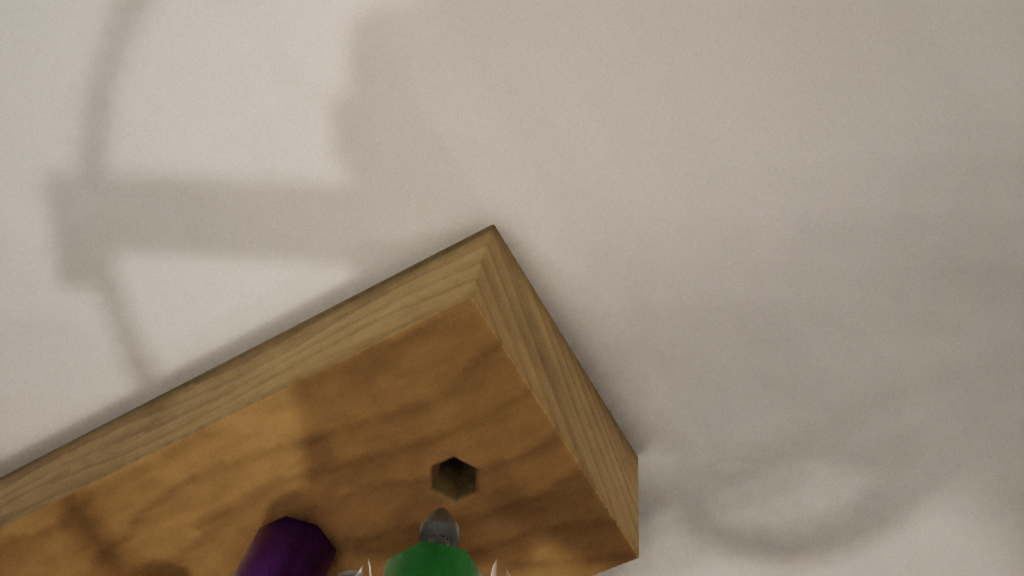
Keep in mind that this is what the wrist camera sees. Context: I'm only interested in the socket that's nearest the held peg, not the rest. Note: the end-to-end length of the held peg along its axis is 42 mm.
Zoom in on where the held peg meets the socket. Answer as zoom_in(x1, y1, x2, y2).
zoom_in(330, 306, 600, 576)
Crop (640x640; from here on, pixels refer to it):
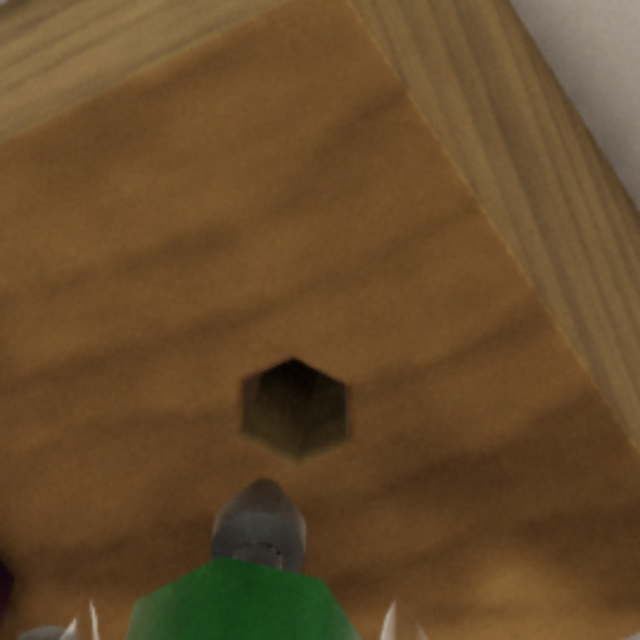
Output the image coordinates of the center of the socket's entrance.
[294, 412]
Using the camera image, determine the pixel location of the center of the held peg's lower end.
[264, 490]
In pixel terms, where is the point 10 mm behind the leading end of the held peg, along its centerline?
[252, 596]
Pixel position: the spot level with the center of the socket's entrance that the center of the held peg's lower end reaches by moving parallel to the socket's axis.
[296, 368]
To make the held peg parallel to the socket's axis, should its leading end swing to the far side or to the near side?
Near side
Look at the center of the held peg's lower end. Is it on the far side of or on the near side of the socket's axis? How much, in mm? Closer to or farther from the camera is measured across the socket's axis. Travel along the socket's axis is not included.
2.9 mm to the near side
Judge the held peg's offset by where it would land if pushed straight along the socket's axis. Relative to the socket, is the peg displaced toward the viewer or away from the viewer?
Toward the viewer
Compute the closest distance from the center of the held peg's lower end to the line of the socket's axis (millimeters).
2.9
